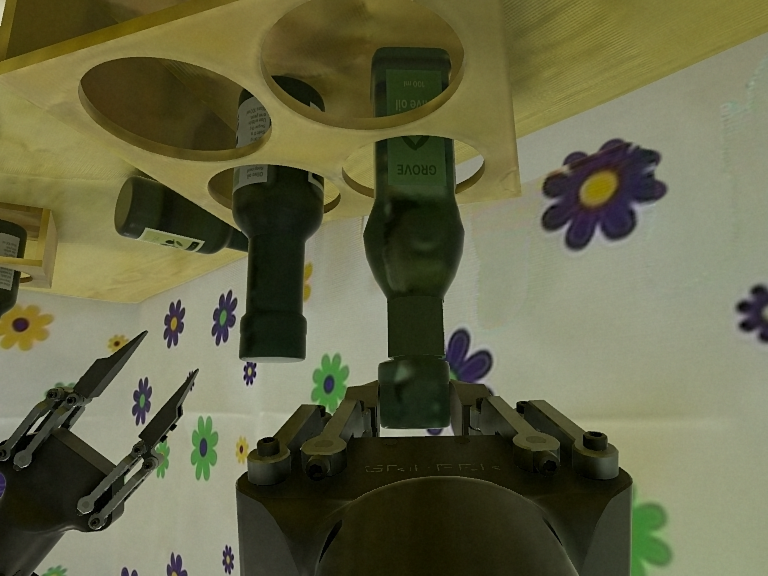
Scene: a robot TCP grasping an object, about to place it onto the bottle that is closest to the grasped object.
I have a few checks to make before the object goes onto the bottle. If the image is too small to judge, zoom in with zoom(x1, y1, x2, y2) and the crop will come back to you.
zoom(340, 330, 470, 460)
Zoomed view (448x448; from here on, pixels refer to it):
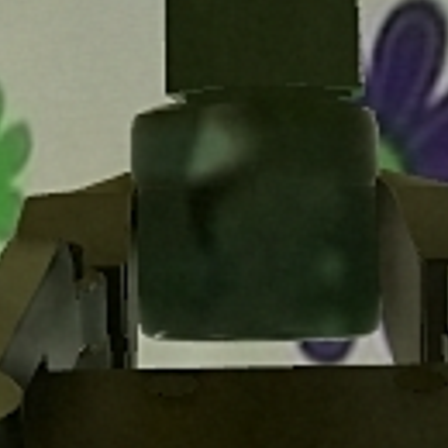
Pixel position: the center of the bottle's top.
(266, 95)
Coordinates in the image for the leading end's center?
(252, 106)
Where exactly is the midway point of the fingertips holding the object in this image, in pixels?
(251, 191)
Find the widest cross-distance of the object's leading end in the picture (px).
241
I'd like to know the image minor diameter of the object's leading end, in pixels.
20
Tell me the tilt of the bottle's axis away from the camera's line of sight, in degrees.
84.1
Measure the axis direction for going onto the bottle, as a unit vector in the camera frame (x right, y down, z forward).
[-0.01, -0.97, 0.24]
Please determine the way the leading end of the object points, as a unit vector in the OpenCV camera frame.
[-0.02, -0.97, 0.23]
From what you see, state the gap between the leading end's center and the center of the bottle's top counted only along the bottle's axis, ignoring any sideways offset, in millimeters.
1.2
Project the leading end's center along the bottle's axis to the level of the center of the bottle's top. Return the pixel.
(252, 97)
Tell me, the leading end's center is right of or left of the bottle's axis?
left
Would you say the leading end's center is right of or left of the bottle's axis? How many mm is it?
1.8 mm left
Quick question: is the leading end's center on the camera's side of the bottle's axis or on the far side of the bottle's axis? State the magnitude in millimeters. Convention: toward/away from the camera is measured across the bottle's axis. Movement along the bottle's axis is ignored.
Hard to tell from this view: probably between 13.0 mm to the camera's side and 5.0 mm to the far side. A closer look or another angle would help.
